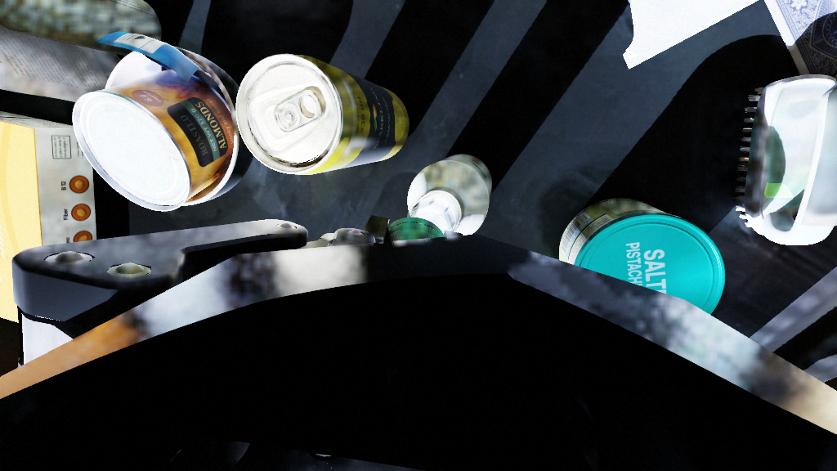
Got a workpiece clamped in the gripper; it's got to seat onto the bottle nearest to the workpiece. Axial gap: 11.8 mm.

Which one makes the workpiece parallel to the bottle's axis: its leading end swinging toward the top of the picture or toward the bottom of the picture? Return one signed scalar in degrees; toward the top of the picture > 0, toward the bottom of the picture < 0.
-25
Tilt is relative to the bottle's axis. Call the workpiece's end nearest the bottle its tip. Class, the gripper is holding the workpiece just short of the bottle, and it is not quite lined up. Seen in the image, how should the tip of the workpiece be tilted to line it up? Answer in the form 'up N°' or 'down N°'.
down 25°
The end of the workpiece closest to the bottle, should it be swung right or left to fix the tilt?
It should be swung right.
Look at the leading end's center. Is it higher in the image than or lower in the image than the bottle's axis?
Lower
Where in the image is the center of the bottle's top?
(427, 226)
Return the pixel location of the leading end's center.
(414, 242)
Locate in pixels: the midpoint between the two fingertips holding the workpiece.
(412, 247)
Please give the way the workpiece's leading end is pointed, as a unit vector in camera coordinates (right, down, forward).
[0.08, -0.63, 0.77]
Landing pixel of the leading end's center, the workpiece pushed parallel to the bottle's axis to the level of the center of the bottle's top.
(419, 234)
